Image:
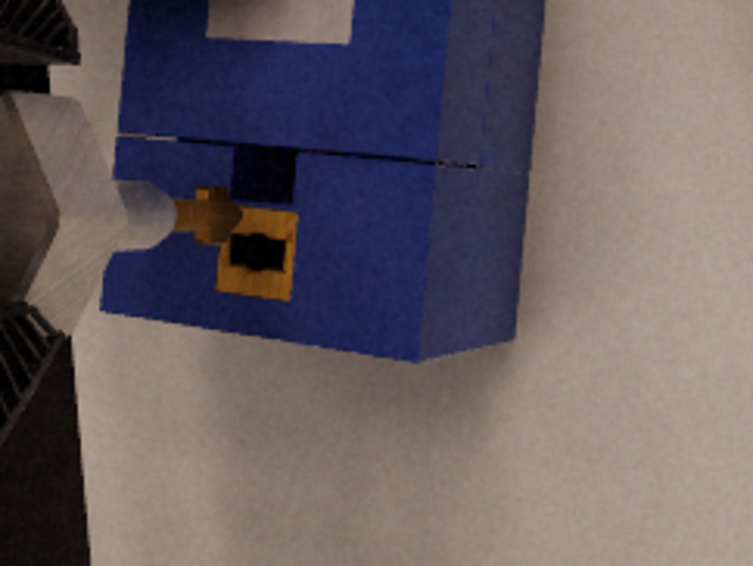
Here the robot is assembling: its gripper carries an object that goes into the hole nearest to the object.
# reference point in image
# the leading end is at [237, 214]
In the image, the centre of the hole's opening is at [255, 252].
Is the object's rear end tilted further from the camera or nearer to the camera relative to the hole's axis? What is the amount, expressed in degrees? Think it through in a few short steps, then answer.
Leading end at [237, 214]
50 mm back along its center line: [57, 215]
If it were straight, that would be at [61, 212]
The difference has a component of 3.4 px further from the camera
At about 4.95 px/mm, that's 3.4 / 4.95 = 0.7 mm
Its rear end leans asin(0.7 / 50) = 1° that way, so its leading end points nearer to the camera
So: further, 1°

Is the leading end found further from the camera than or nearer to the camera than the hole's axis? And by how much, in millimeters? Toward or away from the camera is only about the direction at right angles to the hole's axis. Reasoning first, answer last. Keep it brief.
Leading end at [237, 214], hole at [255, 252]
Gap along the axis ≈ 9.3 mm
Pushed straight in, it lands at [262, 215]
Its miss has a component of 6.8 px nearer to the camera
Scale that way ≈ 4.22 px/mm
Offset = 6.8 / 4.22 = 1.6 mm
So: nearer, 1.6 mm

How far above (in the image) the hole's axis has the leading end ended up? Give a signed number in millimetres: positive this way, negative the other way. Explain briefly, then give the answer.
Leading end at [237, 214], hole at [255, 252]
Gap along the axis ≈ 9.3 mm
Pushed straight in, it lands at [262, 215]
Its miss has a component of 36.9 px toward the top of the picture
Scale that way ≈ 4.95 px/mm
Offset = 36.9 / 4.95 = 7.5 mm
So: 7.5

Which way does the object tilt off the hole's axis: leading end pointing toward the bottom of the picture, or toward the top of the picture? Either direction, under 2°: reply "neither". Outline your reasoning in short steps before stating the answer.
Leading end at [237, 214]
50 mm back along its center line: [57, 215]
If it were straight, that would be at [61, 212]
The difference has a component of 3.2 px toward the bottom of the picture
At about 6.28 px/mm, that's 3.2 / 6.28 = 0.5 mm
Its rear end leans asin(0.5 / 50) = 1° that way, so its leading end points toward the top of the picture
So: neither

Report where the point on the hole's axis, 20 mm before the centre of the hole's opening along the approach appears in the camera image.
[197, 254]

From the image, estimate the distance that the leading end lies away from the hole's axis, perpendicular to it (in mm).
7.6 mm
